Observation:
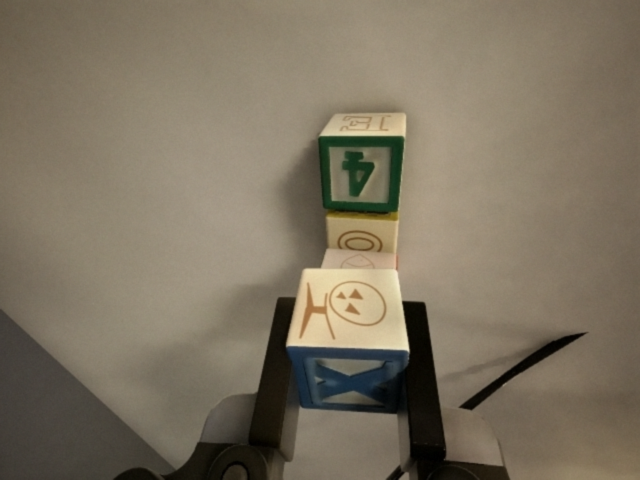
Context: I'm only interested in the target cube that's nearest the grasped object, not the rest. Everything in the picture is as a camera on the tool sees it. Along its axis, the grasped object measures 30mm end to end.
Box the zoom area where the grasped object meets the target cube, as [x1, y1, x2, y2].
[240, 170, 480, 410]
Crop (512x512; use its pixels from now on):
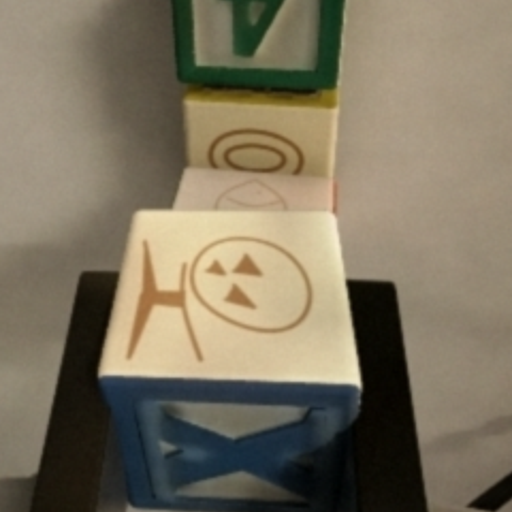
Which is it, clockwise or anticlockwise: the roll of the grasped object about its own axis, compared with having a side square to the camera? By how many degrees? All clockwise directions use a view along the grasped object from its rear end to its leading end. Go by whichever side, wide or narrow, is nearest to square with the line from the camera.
anticlockwise, 4 degrees
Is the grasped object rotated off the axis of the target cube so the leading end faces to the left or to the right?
left
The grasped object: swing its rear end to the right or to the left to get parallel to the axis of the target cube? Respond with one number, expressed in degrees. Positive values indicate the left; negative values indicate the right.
6
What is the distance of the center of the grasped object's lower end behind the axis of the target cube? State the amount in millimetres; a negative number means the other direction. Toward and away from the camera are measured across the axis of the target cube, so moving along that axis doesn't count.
4.6
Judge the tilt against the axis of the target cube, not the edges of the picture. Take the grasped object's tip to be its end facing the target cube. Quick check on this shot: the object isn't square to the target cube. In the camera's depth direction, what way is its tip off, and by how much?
Away from the camera, 2°
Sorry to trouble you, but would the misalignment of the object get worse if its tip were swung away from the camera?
Yes
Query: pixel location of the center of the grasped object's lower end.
(235, 277)
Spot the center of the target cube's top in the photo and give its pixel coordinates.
(257, 136)
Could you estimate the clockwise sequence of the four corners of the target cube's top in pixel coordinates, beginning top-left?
(180, 98), (339, 105), (333, 174), (185, 164)
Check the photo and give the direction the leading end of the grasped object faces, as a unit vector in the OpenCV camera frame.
[0.11, -0.57, 0.81]
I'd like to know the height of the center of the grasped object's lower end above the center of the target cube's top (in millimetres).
33.1 mm
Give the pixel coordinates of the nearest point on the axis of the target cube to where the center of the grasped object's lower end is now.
(234, 256)
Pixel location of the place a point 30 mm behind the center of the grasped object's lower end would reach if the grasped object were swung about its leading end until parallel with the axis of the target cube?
(202, 453)
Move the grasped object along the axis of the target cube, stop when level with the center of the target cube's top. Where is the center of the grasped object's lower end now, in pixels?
(258, 156)
